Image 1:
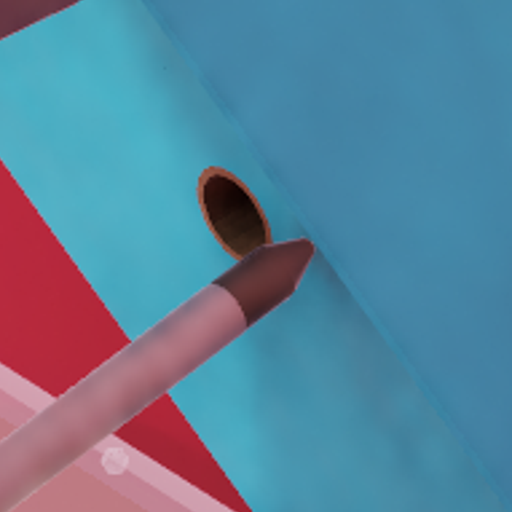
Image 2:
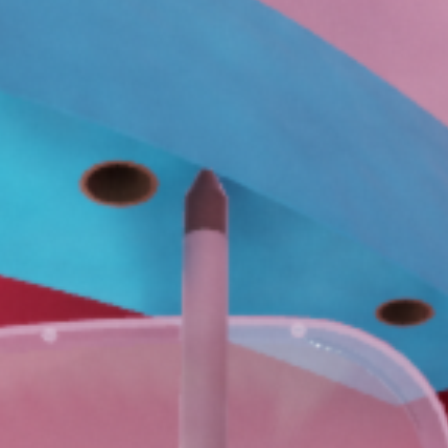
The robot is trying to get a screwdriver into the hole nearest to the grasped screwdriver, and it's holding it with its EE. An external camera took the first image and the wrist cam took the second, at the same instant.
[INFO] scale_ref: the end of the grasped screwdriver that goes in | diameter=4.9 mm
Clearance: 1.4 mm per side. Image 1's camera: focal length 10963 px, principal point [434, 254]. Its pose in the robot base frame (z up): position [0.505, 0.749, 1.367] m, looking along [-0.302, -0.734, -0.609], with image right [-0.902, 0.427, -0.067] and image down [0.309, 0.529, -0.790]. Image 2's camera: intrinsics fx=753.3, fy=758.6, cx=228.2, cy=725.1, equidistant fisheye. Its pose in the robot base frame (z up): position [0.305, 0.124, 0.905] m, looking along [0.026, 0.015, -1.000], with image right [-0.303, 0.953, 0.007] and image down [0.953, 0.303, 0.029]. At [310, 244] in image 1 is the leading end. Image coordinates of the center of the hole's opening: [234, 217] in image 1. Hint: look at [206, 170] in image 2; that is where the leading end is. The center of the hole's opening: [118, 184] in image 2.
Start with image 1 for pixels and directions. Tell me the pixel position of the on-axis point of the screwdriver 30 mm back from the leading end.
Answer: [34, 454]

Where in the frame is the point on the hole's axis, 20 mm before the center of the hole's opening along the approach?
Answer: [47, 330]

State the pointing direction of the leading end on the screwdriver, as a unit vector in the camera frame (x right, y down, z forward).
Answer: [0.72, -0.55, 0.43]

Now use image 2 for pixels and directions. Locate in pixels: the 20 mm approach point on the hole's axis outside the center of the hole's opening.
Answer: [108, 329]

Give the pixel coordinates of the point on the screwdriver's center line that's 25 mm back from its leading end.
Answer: [203, 373]

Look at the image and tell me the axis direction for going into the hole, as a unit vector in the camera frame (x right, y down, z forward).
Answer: [0.00, -1.00, -0.03]

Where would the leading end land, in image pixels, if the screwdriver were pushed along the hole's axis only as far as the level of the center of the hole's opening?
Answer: [206, 167]

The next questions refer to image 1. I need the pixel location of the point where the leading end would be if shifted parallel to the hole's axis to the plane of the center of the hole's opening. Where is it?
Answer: [315, 241]

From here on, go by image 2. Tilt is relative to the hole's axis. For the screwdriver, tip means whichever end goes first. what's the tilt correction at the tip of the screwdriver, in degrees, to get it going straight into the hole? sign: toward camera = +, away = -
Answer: -7.2°

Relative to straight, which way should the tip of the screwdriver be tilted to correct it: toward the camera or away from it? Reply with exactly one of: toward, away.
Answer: away

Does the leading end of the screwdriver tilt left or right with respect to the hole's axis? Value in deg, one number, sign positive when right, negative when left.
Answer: -0.8

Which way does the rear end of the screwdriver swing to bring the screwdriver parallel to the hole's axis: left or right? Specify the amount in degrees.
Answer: left, 0.8 degrees

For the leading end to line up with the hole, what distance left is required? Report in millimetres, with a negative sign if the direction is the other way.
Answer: 9.6

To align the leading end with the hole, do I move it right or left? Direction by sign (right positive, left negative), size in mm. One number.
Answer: -9.6

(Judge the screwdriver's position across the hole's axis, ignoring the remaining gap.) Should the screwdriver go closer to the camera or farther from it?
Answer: Farther

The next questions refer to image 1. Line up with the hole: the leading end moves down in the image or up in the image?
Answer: up

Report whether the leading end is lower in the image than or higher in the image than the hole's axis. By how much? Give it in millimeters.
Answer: lower, 5.0 mm
